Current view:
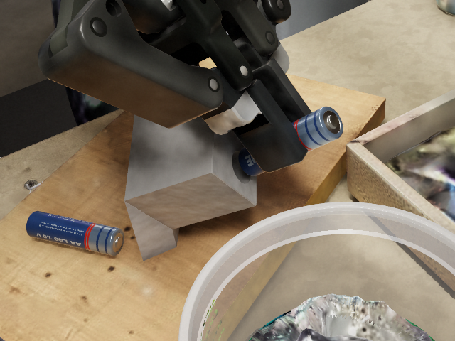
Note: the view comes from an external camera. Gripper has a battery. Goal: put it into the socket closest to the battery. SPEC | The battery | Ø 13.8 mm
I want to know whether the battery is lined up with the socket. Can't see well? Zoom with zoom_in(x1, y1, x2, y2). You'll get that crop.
zoom_in(200, 90, 350, 240)
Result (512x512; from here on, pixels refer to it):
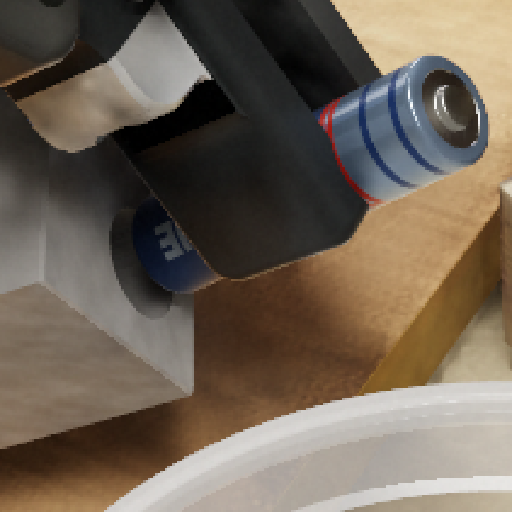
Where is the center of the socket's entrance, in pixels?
(142, 263)
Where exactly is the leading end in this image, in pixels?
(169, 244)
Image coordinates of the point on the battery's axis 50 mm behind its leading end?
(456, 106)
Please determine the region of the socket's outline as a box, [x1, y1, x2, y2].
[109, 207, 173, 319]
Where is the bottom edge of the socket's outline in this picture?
(160, 319)
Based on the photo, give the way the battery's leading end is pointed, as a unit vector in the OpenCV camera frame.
[-0.63, 0.31, 0.71]
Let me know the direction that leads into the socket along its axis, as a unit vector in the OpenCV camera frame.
[-0.83, 0.27, 0.49]
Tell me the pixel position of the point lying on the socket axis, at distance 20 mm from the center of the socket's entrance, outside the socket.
(276, 220)
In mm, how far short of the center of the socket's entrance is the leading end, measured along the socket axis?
2.4 mm
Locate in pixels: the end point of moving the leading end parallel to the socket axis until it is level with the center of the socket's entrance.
(154, 249)
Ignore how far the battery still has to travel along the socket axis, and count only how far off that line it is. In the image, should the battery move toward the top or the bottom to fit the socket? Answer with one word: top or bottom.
bottom
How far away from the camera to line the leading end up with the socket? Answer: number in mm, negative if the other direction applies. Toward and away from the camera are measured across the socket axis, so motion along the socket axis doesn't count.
-4.4
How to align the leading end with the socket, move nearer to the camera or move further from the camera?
nearer
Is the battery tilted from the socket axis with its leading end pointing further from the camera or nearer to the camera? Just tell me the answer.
further
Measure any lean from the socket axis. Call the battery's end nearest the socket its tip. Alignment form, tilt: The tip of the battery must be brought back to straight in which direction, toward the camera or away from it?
The tip must be brought back 16° toward the camera.
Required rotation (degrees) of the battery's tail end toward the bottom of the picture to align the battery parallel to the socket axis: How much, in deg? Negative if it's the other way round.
6
